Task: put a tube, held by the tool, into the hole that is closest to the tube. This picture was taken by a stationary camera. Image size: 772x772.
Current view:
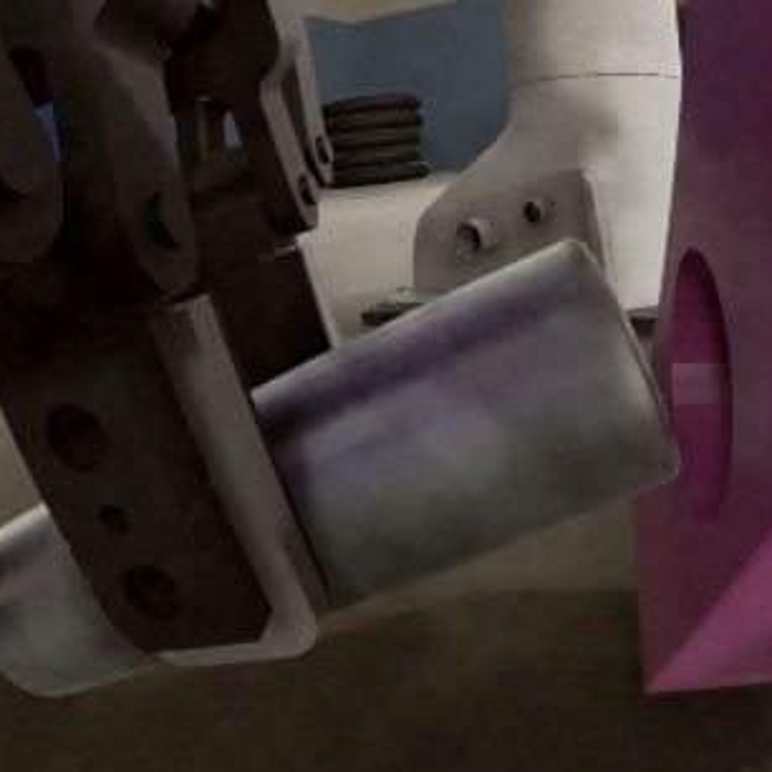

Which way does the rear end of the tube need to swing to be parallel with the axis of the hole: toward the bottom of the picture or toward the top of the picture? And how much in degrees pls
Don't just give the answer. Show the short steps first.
Leading end at [630, 354]
50 mm back along its center line: [267, 512]
If it were straight, that would be at [228, 377]
The difference has a component of 138.4 px toward the bottom of the picture
At about 7.71 px/mm, that's 138.4 / 7.71 = 18.0 mm
Its rear end leans asin(18.0 / 50) = 21° that way, so its leading end points toward the top of the picture
Answer: 21° up

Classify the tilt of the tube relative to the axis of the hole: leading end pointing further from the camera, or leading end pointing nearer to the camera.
nearer
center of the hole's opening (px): [696, 388]
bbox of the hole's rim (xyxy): [671, 248, 732, 530]
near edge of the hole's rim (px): [732, 392]
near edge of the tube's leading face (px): [643, 351]
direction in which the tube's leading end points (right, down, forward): [0.90, -0.40, -0.18]
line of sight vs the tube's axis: 85°
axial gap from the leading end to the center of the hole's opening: 7.6 mm
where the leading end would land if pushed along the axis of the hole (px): [694, 351]
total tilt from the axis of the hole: 21°
